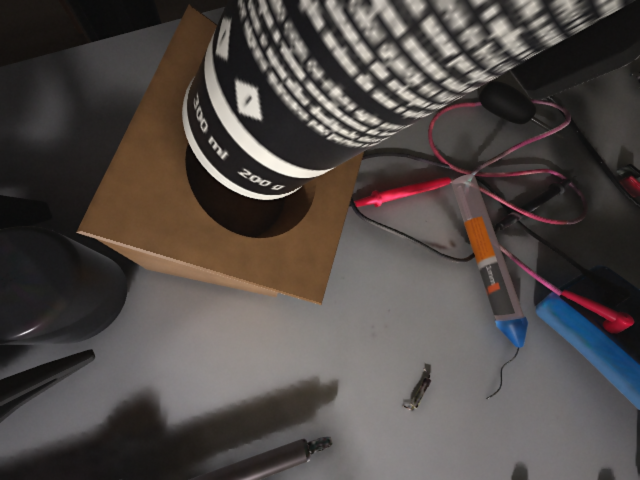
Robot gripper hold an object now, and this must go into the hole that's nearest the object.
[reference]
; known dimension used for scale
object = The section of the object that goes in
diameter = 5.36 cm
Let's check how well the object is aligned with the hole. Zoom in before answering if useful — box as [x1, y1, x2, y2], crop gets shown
[60, 0, 430, 370]
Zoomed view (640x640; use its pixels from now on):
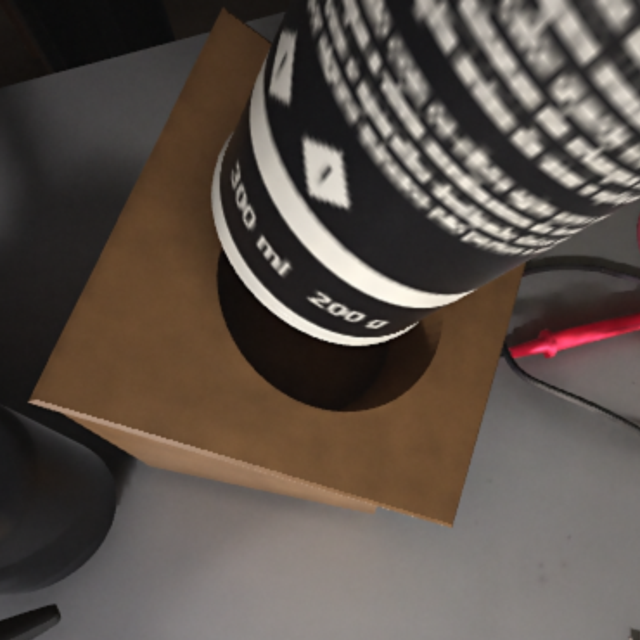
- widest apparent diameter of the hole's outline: 247 px
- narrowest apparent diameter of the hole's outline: 212 px
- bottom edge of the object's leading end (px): x=344, y=345
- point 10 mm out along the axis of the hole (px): x=361, y=284
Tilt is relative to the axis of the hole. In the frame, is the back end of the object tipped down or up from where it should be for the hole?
up
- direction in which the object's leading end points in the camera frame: [-0.60, 0.16, 0.78]
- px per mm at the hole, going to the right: 4.1
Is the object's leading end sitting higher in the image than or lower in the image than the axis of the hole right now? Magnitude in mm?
higher, 13.1 mm
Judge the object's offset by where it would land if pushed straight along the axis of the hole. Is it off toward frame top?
Yes
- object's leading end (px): x=338, y=232
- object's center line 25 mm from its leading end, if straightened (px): x=385, y=185
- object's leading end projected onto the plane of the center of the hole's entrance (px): x=332, y=238
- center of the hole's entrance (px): x=344, y=295
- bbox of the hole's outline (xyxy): [217, 176, 443, 411]
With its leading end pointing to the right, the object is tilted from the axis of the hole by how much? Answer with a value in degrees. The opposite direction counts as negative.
-5
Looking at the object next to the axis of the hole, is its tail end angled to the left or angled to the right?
right
